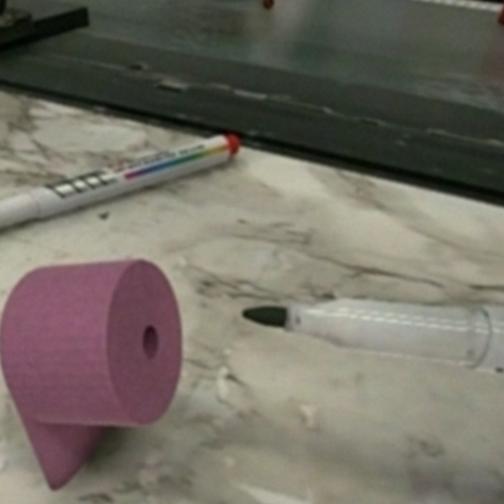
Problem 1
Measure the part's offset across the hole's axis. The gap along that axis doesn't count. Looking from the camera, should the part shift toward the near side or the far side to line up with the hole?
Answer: Far side
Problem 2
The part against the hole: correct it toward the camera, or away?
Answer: away
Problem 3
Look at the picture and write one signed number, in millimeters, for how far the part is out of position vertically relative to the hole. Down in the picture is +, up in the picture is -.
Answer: -4 mm
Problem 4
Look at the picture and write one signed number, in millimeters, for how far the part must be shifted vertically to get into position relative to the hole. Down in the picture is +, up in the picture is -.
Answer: +4 mm
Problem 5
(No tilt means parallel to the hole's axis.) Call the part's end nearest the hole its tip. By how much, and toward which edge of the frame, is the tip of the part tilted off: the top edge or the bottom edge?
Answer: 8° toward the top edge
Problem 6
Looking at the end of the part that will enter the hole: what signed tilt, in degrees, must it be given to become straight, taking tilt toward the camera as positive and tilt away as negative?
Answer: -17°
